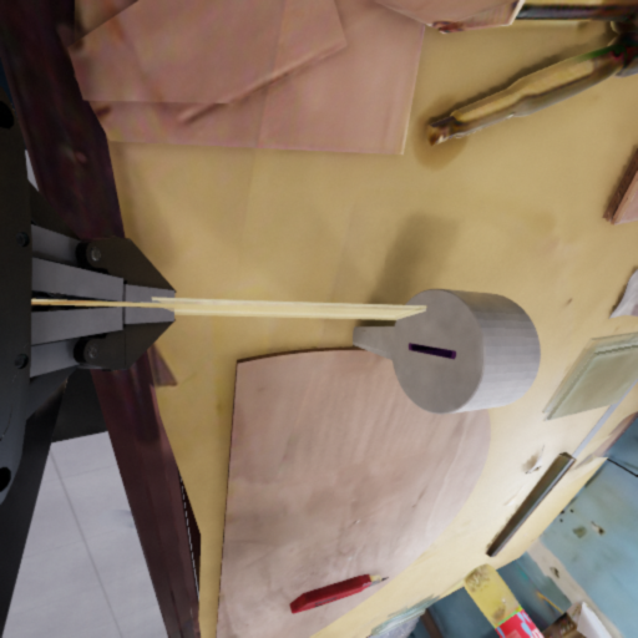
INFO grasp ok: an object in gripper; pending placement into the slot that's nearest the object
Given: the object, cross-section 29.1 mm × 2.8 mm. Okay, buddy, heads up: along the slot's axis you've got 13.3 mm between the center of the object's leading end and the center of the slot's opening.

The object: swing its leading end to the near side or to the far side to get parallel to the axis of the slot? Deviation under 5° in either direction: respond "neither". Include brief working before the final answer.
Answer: If it were straight, the object would be seen about 48° from end-on
It's seen about 59° from end-on
Its rear end leans 59 - 48 = 11° to the far side, so its leading end points to the near side
So: far side
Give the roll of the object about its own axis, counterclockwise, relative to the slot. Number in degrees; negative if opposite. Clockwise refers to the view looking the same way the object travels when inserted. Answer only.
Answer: 13
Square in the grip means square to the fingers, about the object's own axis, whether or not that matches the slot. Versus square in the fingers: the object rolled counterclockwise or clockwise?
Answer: counterclockwise
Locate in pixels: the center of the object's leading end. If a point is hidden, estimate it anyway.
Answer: [412, 313]
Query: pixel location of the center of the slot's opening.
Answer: [430, 350]
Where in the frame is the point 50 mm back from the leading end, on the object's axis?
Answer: [322, 310]
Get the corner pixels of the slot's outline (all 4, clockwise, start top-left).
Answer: [411, 343], [452, 351], [451, 358], [411, 350]
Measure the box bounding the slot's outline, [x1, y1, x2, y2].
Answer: [411, 343, 452, 358]
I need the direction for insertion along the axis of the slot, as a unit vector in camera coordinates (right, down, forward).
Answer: [0.89, 0.03, 0.46]
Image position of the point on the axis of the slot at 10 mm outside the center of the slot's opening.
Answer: [416, 350]
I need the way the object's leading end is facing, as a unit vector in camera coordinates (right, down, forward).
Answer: [0.96, 0.02, 0.28]
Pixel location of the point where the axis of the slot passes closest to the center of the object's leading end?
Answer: [411, 351]
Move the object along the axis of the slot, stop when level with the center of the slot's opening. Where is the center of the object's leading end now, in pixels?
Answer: [430, 313]
